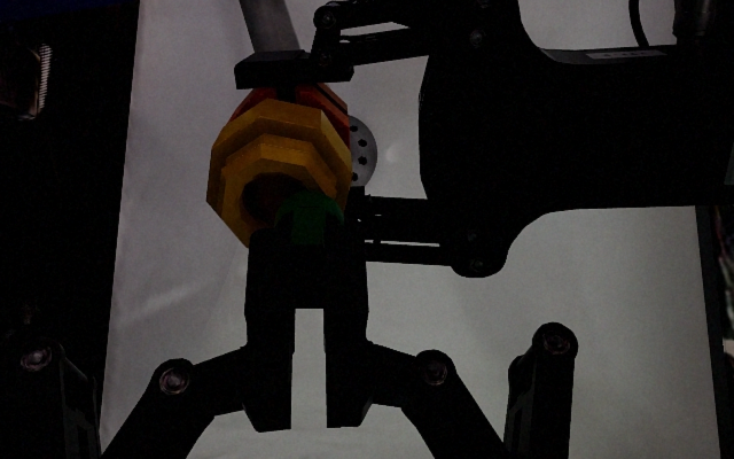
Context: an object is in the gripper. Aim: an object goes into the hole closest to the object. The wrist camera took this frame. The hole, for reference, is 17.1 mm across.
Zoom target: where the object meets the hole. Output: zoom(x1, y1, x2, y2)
zoom(200, 150, 420, 370)
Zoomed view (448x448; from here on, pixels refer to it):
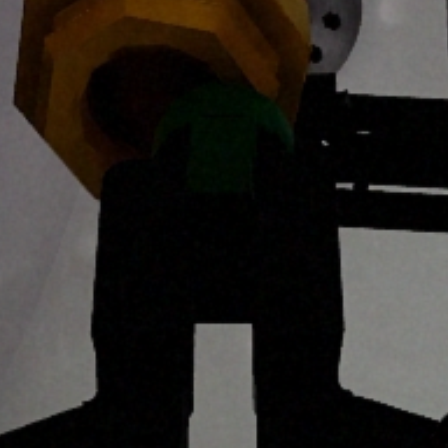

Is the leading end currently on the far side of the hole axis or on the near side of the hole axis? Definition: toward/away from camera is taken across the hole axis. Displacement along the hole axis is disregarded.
far side

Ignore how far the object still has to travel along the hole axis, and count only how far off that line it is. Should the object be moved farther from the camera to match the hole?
No
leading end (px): (224, 137)
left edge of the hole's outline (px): (76, 108)
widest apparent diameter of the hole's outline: 153 px
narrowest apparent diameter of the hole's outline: 135 px
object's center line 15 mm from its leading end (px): (222, 199)
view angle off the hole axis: 26 degrees
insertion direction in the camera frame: [-0.06, -0.47, 0.88]
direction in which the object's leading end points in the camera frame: [-0.08, -0.46, 0.88]
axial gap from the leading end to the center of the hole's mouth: 0 mm
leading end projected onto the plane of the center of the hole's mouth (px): (224, 136)
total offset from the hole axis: 9 mm
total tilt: 1 degree
